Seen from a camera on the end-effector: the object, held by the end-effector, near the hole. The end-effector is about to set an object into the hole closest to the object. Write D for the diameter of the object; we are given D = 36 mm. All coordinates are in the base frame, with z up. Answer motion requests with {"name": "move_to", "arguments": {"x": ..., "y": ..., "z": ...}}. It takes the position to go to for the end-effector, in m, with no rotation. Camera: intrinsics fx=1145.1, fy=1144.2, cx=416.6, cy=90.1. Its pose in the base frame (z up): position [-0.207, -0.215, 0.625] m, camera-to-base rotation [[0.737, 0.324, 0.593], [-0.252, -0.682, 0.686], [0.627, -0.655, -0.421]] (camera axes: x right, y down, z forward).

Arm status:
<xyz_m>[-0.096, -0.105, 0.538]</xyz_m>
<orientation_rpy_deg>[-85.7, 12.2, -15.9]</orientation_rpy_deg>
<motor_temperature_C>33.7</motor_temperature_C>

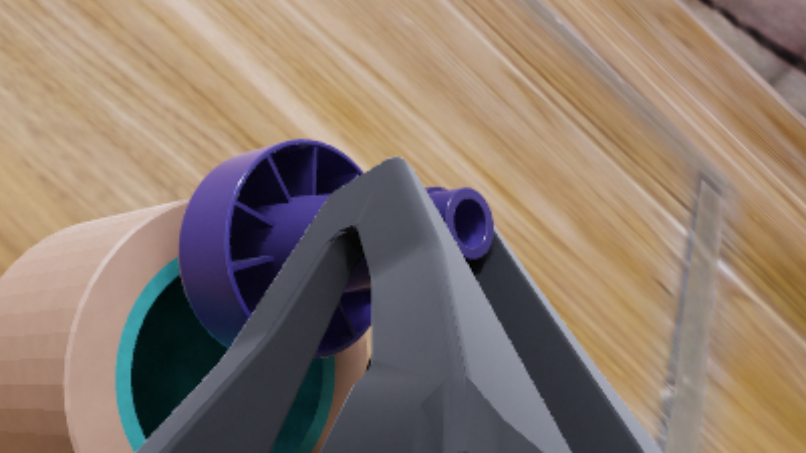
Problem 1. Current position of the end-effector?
[-0.096, -0.105, 0.538]

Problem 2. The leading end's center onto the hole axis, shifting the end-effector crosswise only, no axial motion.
{"name": "move_to", "arguments": {"x": -0.094, "y": -0.121, "z": 0.528}}

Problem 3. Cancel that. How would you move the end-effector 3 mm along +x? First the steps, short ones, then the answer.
Now at [-0.096, -0.105, 0.538]
Move by [0.003, 0.000, 0.000]
x: -0.096 + 0.003 = -0.093
y: -0.105 + 0.000 = -0.105
z: 0.538 + 0.000 = 0.538
Answer: {"name": "move_to", "arguments": {"x": -0.093, "y": -0.105, "z": 0.538}}
